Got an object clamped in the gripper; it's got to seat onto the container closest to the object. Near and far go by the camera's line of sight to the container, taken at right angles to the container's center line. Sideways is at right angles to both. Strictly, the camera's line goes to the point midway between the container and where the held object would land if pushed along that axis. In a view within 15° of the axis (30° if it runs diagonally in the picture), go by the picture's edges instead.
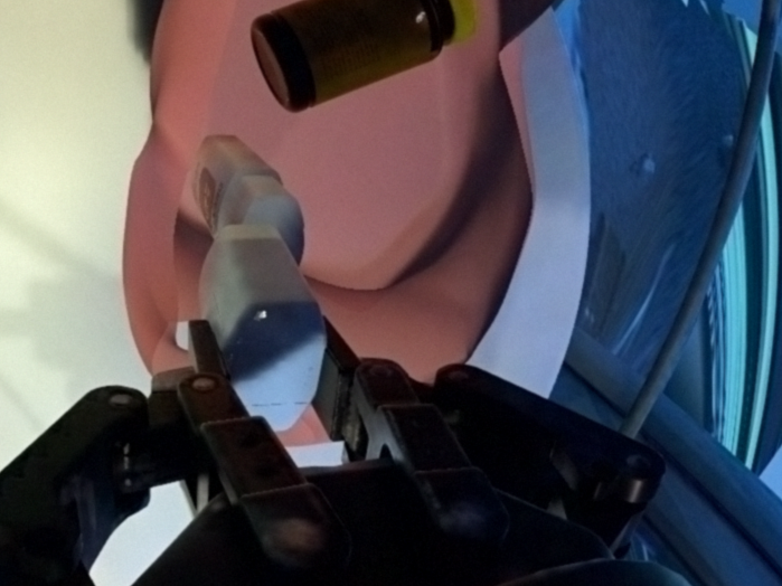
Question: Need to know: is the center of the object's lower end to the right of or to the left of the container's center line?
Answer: Left

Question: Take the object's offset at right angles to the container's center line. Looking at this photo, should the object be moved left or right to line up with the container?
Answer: It should be moved right.

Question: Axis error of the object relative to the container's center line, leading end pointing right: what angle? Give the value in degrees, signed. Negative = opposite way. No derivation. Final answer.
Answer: +5

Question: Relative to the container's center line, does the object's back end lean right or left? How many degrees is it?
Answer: 5° left

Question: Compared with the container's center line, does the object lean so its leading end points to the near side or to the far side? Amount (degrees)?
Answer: 3° to the near side

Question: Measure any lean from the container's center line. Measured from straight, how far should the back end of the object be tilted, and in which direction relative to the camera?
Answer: 3°, toward the camera
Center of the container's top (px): [271, 249]
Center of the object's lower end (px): [243, 287]
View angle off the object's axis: 34°
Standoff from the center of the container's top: 21.2 mm
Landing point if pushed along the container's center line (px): [230, 261]
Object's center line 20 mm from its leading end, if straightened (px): [258, 316]
